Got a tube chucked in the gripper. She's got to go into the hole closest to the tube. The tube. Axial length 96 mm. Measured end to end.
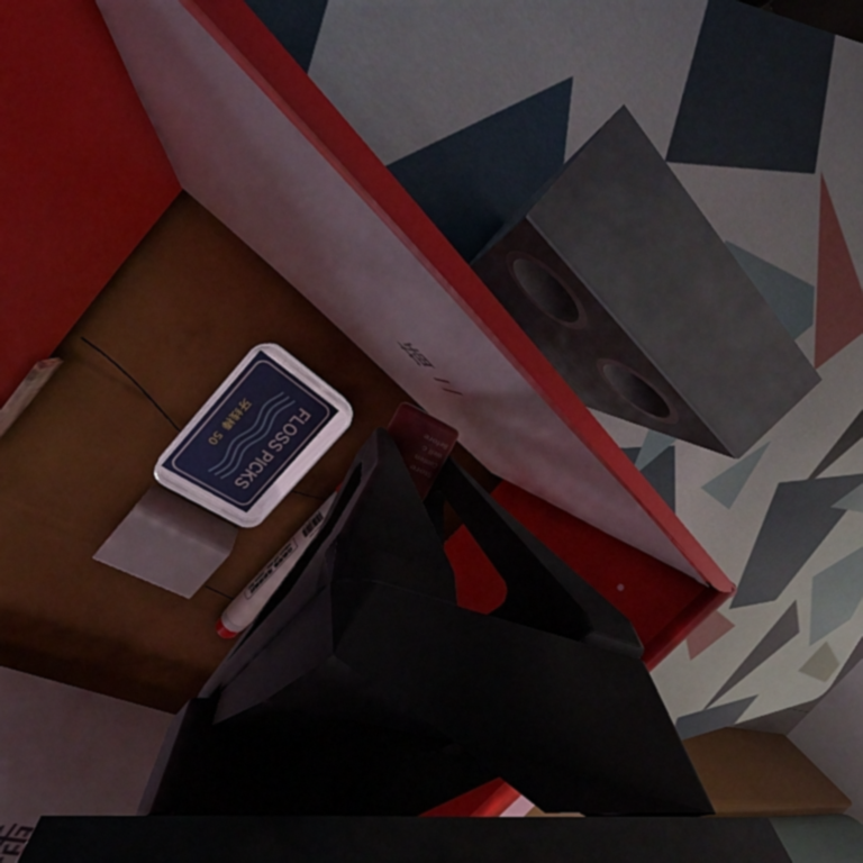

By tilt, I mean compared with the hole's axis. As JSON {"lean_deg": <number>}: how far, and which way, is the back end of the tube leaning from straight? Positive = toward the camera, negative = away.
{"lean_deg": 4}
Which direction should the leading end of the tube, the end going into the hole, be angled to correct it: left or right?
right
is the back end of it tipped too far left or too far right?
right
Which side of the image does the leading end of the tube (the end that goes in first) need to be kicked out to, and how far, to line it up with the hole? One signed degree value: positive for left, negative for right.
-14°
